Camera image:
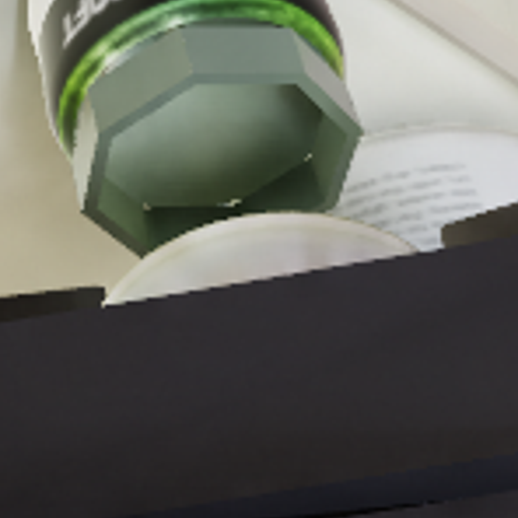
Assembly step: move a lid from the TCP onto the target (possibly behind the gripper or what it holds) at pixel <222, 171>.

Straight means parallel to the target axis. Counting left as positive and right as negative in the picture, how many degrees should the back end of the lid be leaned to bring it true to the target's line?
-8°
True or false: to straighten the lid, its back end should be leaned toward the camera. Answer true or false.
false
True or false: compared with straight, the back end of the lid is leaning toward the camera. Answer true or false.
true
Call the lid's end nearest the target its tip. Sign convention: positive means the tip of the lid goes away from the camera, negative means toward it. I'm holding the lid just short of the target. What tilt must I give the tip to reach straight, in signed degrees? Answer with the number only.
-8
